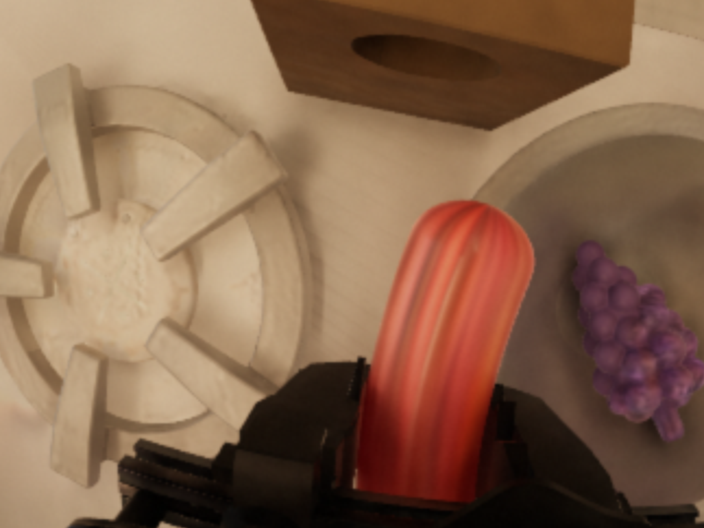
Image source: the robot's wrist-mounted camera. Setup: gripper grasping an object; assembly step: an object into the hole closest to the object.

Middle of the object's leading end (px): (473, 200)
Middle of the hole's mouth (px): (425, 59)
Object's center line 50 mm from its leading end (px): (442, 429)
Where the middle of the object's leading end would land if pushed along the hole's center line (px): (492, 75)
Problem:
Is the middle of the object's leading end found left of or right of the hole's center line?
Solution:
Right
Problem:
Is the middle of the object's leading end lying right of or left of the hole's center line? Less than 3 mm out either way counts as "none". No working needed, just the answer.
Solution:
Right
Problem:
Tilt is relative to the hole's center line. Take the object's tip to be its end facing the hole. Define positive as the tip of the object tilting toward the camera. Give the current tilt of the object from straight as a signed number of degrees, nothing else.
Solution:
5
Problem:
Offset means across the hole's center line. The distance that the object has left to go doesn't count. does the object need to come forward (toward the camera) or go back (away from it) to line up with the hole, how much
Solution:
forward, 4 mm
